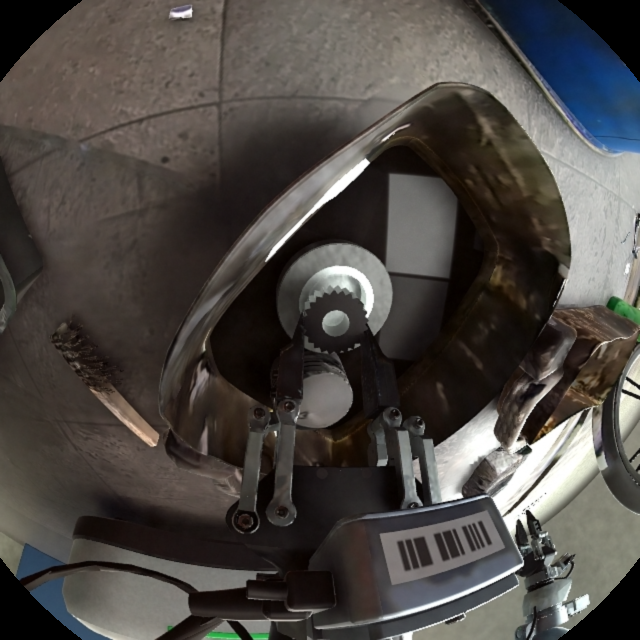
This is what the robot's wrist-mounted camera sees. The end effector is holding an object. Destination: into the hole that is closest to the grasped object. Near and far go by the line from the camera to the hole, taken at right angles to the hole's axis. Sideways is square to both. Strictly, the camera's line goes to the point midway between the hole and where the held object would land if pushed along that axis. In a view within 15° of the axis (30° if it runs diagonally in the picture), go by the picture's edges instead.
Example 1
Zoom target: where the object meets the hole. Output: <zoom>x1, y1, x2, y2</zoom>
<zoom>270, 220, 410, 360</zoom>
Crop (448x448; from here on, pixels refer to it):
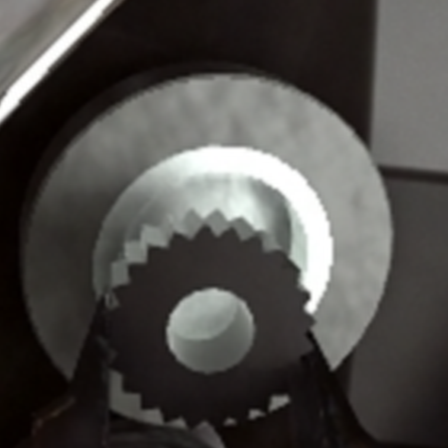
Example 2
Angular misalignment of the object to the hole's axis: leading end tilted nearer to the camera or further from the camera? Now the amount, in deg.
12° further
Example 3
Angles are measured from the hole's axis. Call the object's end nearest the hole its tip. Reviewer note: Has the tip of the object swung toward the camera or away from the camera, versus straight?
The tip has swung 12° away from the camera.
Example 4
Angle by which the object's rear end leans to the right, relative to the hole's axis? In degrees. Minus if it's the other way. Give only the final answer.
-1
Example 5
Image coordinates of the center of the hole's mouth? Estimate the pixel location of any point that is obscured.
(215, 265)
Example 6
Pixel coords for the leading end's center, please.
(199, 302)
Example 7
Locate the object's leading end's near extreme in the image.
(152, 219)
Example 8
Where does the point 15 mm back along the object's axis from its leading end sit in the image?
(207, 323)
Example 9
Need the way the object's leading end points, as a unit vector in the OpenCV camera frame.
[-0.06, -0.27, 0.96]
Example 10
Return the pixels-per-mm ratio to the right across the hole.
4.5
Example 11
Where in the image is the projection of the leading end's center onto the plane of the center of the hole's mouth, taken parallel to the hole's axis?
(183, 272)
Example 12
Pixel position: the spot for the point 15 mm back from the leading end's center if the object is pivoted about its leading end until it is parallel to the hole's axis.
(216, 335)
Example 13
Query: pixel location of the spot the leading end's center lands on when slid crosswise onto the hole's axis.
(233, 295)
